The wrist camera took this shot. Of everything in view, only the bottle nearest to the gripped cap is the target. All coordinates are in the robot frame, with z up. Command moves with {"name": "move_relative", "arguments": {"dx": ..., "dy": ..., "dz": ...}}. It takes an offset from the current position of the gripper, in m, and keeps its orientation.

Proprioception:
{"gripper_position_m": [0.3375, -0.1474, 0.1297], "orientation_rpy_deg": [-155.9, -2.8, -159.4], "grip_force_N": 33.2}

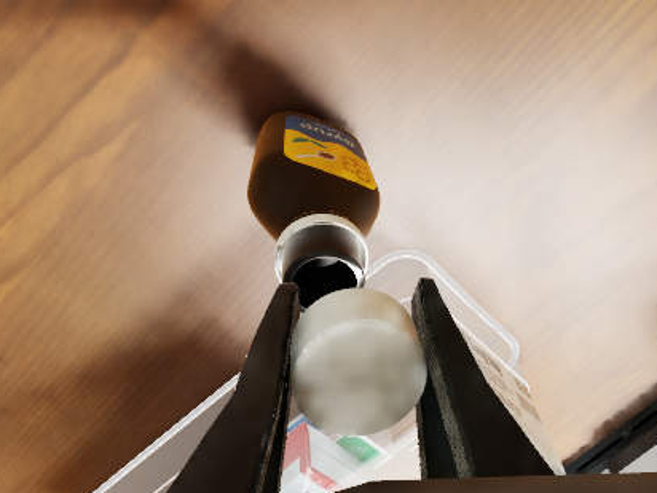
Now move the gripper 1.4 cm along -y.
{"name": "move_relative", "arguments": {"dx": 0.0000, "dy": -0.0140, "dz": 0.0000}}
